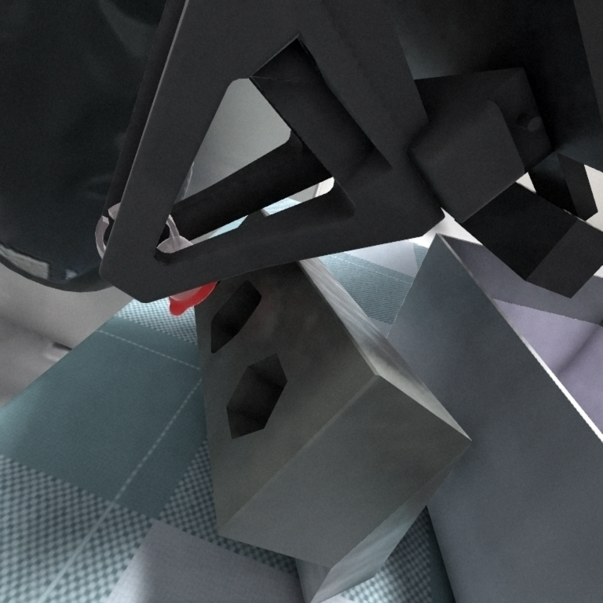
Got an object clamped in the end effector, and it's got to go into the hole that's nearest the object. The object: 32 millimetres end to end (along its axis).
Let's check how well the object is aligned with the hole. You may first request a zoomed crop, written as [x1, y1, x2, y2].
[60, 130, 360, 430]
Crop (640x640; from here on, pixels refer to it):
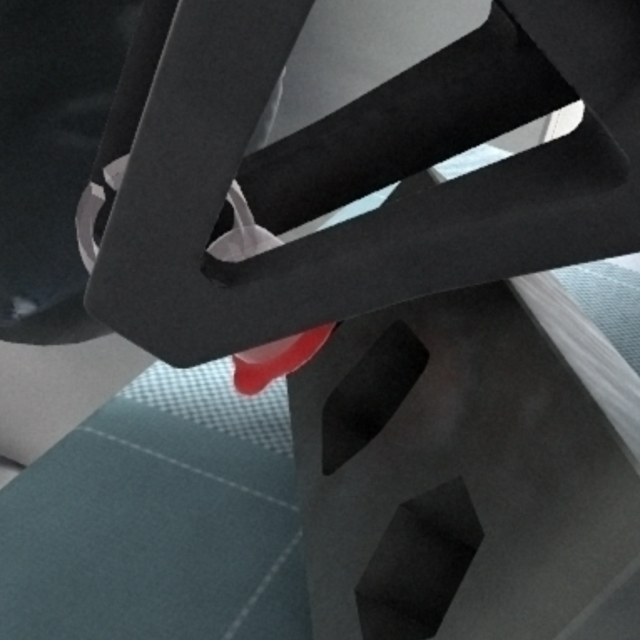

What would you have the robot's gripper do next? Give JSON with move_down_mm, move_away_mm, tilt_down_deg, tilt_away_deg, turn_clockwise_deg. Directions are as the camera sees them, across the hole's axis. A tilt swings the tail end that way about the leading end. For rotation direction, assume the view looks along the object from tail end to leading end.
{"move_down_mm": 2.7, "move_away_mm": -7.4, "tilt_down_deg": 2, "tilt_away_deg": 16, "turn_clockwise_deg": 0}

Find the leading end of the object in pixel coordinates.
(294,321)

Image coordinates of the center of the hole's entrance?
(369,393)

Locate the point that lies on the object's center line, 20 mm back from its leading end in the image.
(181,240)

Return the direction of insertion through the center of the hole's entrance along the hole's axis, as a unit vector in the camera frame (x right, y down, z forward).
[0.70, 0.52, 0.50]

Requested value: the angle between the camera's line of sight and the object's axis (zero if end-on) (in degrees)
58

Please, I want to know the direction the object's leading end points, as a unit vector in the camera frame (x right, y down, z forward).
[0.53, 0.47, 0.71]

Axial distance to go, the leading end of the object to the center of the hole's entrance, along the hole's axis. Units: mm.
12.4 mm

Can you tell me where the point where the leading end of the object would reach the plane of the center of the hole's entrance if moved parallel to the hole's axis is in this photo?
(363,366)

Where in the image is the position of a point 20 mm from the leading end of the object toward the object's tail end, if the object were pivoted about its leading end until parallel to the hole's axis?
(167,237)

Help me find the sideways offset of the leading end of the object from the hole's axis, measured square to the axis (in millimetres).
7.8
